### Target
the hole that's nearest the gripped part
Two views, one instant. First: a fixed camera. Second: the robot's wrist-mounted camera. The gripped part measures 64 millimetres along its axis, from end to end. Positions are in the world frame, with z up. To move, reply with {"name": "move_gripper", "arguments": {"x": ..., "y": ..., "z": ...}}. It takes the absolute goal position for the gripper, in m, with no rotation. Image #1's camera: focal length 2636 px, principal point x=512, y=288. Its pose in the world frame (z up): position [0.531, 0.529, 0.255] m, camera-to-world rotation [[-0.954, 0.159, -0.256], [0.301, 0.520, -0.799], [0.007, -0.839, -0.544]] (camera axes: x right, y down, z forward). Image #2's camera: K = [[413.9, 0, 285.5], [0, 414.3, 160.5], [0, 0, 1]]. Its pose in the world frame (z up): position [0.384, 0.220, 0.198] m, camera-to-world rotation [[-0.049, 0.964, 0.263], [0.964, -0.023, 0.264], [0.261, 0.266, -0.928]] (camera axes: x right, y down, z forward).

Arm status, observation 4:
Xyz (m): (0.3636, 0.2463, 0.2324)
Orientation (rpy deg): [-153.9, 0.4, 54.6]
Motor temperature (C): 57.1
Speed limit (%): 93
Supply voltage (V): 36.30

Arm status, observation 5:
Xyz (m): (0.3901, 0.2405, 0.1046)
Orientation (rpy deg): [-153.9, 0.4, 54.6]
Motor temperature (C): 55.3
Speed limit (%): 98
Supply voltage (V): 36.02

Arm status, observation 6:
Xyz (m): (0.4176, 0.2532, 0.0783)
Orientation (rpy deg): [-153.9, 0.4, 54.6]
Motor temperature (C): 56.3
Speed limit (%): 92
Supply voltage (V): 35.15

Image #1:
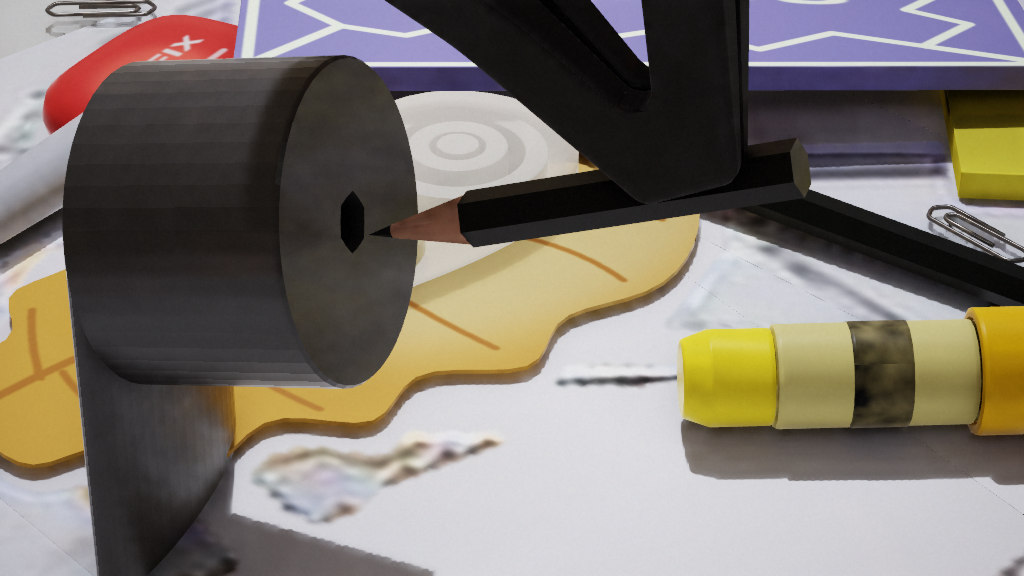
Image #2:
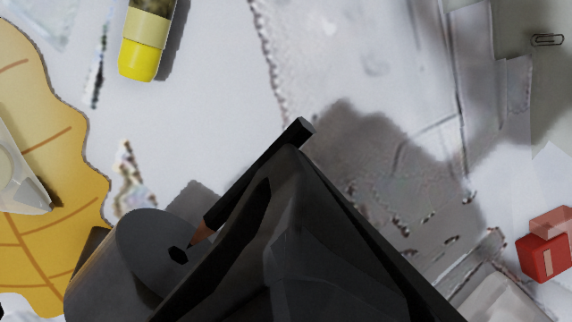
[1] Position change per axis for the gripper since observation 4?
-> (0.0540, 0.0069, -0.1541)
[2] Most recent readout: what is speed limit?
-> 92%
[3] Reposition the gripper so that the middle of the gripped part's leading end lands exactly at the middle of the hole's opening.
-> {"name": "move_gripper", "arguments": {"x": 0.4191, "y": 0.2504, "z": 0.0790}}
